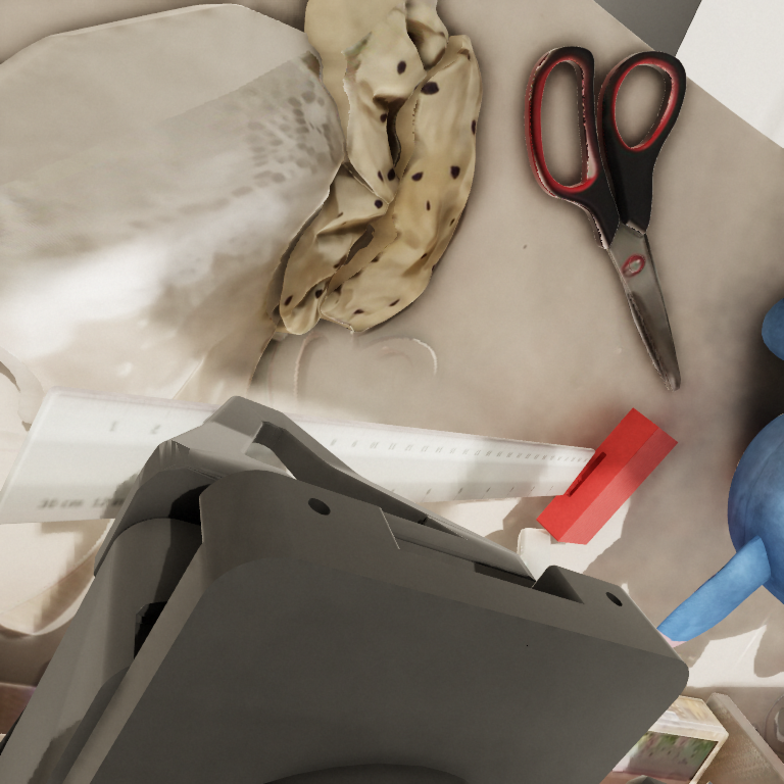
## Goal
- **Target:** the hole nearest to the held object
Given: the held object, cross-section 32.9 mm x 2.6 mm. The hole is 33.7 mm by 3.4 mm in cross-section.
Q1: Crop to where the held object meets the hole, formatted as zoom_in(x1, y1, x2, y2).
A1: zoom_in(480, 380, 640, 540)
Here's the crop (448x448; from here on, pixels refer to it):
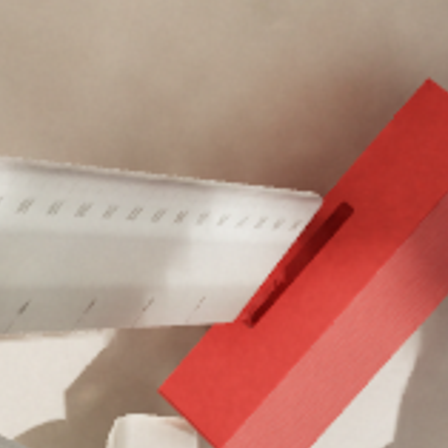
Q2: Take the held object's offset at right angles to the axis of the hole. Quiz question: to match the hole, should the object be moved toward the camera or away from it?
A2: Toward it
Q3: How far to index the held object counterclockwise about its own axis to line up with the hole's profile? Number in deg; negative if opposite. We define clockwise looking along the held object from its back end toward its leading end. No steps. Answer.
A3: -2
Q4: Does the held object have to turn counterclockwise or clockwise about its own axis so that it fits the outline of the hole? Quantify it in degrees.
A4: Clockwise, 2°
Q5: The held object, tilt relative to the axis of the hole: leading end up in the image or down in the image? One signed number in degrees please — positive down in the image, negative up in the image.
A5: -7
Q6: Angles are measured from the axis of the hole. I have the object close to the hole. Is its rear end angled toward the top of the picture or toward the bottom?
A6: Bottom
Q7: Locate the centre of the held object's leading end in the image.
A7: (274, 258)
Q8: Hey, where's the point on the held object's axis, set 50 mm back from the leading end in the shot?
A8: (181, 255)
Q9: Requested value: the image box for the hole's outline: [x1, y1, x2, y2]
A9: [239, 199, 355, 330]
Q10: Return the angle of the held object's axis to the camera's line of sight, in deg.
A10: 19°
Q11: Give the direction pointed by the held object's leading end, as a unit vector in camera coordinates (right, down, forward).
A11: [0.58, 0.11, 0.81]
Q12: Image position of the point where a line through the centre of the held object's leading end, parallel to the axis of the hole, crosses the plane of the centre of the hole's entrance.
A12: (287, 263)
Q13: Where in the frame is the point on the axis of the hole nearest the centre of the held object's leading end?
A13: (283, 260)
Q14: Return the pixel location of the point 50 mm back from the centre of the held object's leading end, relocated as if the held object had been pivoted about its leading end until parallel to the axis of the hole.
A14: (185, 224)
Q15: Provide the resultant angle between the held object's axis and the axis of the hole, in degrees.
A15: 7°
